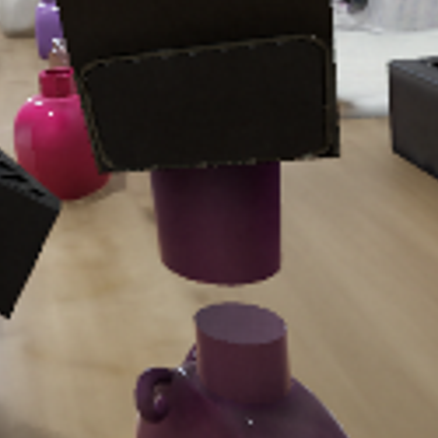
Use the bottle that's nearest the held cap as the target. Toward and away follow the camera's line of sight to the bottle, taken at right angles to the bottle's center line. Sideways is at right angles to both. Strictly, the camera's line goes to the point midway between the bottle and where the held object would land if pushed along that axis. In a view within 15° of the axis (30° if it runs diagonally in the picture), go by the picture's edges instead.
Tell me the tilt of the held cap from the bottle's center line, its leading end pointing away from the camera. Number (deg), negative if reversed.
-1
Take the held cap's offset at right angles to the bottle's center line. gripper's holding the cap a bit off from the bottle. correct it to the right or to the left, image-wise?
to the right
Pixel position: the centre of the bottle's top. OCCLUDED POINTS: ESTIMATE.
(239, 322)
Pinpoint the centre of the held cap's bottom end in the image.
(219, 263)
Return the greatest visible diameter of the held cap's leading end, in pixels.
123
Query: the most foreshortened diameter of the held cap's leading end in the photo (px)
46
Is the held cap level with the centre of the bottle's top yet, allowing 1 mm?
no
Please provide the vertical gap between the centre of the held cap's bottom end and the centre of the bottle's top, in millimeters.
8.6
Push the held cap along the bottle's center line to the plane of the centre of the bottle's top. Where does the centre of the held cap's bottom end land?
(223, 320)
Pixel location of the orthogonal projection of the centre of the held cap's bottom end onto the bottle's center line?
(234, 265)
